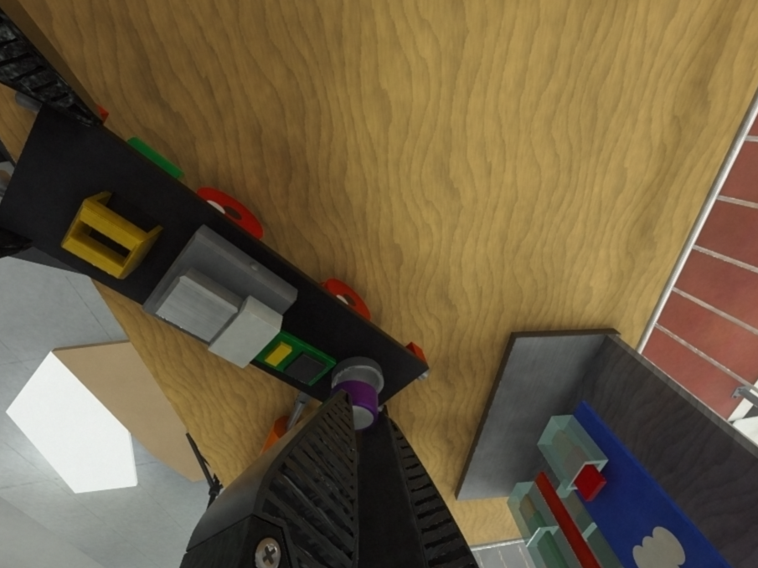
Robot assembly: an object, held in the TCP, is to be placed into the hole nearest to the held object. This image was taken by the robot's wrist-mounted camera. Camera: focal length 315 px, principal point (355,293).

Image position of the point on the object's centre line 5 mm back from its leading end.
(353,405)
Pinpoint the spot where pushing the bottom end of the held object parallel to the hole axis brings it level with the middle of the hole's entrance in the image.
(351,366)
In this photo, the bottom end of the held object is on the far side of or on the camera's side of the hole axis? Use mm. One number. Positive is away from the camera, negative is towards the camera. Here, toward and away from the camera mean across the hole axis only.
-11.4
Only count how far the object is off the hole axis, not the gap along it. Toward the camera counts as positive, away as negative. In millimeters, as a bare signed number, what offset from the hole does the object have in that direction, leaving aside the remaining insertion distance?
11.4
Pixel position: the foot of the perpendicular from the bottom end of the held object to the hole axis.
(361,413)
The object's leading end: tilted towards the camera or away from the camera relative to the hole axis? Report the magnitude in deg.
4° towards
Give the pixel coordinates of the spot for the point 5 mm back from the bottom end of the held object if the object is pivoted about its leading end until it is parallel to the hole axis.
(355,405)
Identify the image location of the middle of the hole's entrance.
(358,385)
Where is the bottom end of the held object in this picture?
(354,394)
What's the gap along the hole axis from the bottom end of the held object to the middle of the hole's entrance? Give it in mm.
14.8 mm
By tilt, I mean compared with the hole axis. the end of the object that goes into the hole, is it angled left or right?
right
